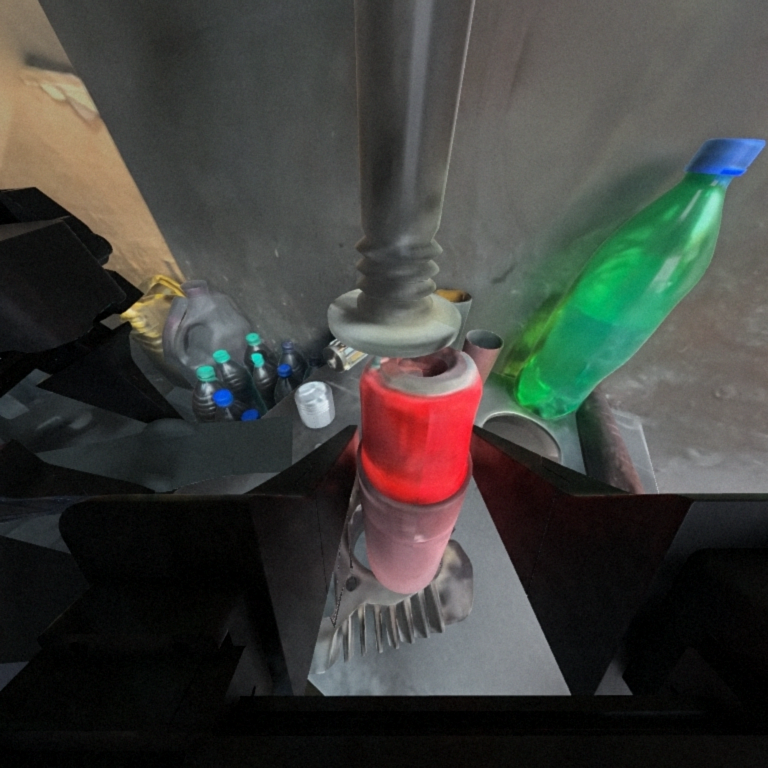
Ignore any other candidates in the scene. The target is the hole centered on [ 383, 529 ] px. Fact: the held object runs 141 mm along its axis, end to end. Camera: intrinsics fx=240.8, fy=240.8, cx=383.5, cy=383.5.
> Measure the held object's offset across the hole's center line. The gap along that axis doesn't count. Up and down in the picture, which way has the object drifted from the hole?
Down

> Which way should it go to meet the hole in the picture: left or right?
Left

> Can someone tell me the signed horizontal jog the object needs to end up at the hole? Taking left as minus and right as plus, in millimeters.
-12.3 mm

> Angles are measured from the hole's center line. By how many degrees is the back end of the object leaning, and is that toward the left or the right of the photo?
2°, toward the left.

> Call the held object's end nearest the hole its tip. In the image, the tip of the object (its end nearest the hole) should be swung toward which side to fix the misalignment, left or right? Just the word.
left

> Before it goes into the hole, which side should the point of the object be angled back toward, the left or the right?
It should be angled back toward the left.

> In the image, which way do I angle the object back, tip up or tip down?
Tip up
